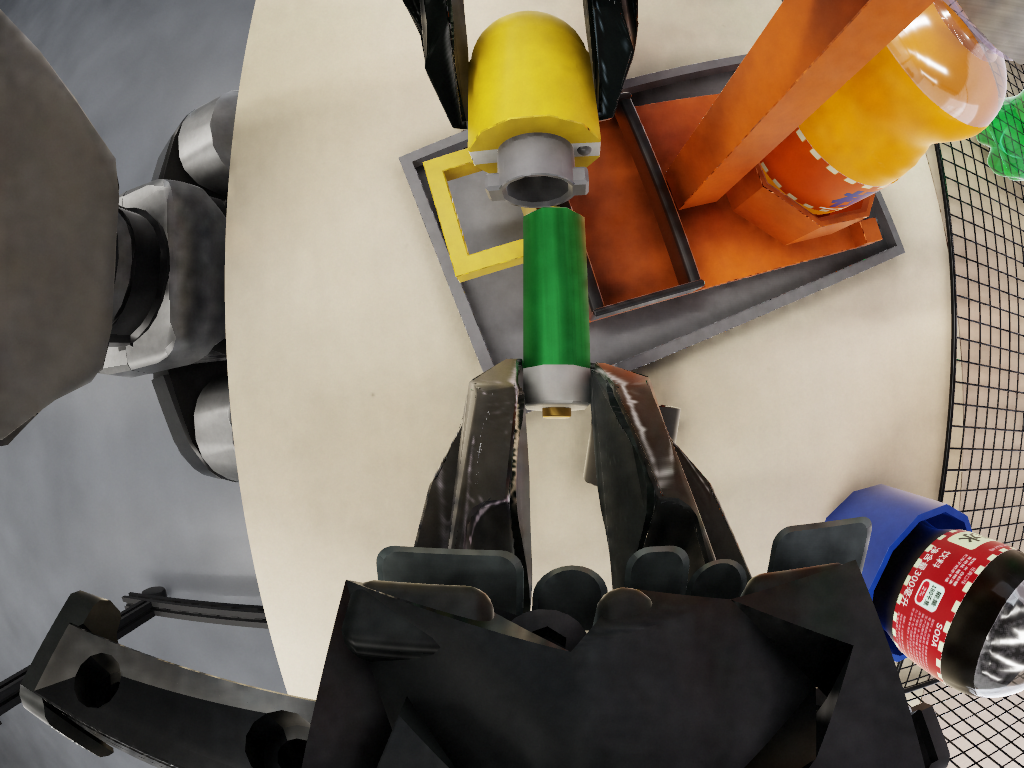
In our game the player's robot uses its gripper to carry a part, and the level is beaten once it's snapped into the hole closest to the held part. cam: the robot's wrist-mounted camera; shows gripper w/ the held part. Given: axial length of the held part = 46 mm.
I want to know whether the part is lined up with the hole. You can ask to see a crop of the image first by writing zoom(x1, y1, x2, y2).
zoom(330, 160, 770, 600)
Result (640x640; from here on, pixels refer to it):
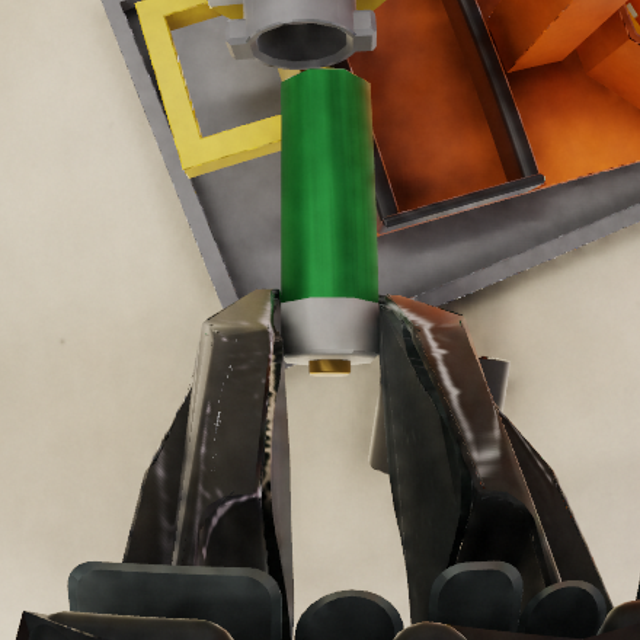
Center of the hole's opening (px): x=301, y=47
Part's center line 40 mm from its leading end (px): x=329, y=333
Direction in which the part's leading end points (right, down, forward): [0.01, -0.99, 0.16]
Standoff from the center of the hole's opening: 10.7 mm
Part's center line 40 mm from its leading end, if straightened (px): x=337, y=336
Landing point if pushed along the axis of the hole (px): x=321, y=29
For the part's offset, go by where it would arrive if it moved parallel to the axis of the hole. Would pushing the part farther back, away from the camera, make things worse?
No
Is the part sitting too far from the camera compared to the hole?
No
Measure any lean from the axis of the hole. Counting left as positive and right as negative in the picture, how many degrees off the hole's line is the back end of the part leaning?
2°
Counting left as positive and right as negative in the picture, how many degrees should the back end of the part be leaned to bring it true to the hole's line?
-2°
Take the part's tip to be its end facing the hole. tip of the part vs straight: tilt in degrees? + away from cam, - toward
+5°
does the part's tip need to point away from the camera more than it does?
no
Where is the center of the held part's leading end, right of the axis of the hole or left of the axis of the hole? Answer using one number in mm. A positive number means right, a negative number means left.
3.4
